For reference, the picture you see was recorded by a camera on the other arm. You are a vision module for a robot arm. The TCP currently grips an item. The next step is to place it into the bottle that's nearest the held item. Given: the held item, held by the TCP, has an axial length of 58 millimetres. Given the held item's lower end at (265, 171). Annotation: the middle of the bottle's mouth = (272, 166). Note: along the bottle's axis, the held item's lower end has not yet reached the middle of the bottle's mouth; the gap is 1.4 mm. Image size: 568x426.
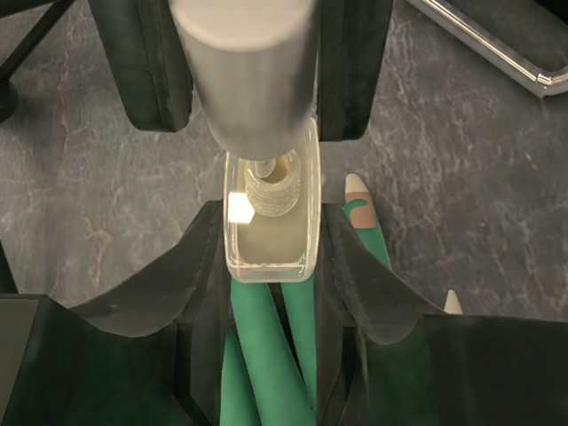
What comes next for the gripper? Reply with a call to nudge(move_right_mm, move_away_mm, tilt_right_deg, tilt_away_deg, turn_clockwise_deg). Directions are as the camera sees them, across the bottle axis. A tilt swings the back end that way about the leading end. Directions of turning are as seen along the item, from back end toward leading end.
nudge(1.3, 1.5, 0, -1, 0)
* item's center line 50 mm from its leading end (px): (249, 24)
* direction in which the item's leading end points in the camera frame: [0.01, 0.26, 0.97]
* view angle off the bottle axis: 18 deg
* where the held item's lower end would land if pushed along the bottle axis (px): (266, 173)
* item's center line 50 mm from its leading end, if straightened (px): (252, 34)
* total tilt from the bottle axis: 2 deg
